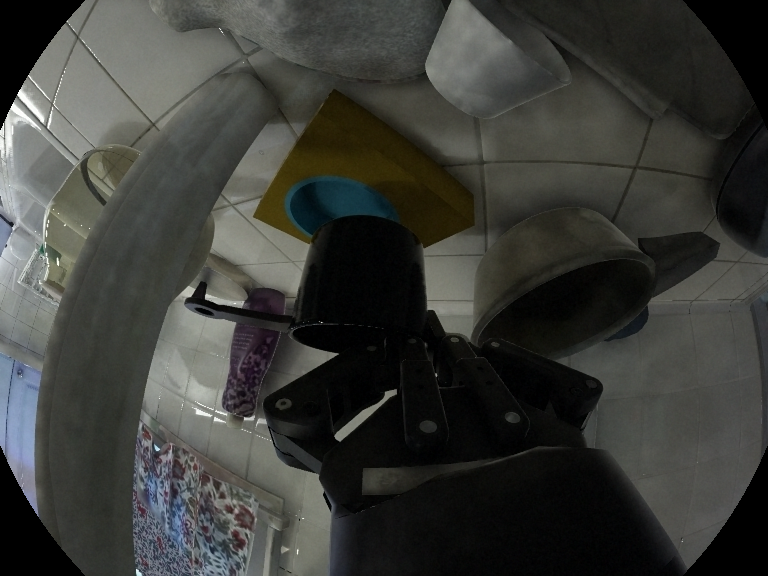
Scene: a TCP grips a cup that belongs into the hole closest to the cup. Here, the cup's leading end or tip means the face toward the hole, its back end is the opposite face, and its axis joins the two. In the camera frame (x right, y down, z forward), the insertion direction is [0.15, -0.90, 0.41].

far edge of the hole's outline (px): x=336, y=245
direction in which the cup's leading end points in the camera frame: [0.06, -0.91, 0.41]
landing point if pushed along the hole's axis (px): x=374, y=216
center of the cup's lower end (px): x=367, y=247
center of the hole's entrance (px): x=340, y=218
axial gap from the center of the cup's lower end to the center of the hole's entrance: 0.0254 m
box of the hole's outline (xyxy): [290, 180, 393, 247]
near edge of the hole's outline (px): x=347, y=183

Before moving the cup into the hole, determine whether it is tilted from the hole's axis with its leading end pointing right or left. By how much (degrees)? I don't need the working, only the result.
left, 5°

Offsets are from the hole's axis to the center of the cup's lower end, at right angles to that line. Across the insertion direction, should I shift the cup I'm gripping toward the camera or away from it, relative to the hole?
I should shift it away from the camera.

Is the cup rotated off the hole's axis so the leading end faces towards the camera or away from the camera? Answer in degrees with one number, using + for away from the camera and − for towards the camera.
+1

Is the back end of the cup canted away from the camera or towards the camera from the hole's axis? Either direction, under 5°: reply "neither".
neither
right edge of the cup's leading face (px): x=419, y=256
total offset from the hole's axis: 0.0252 m
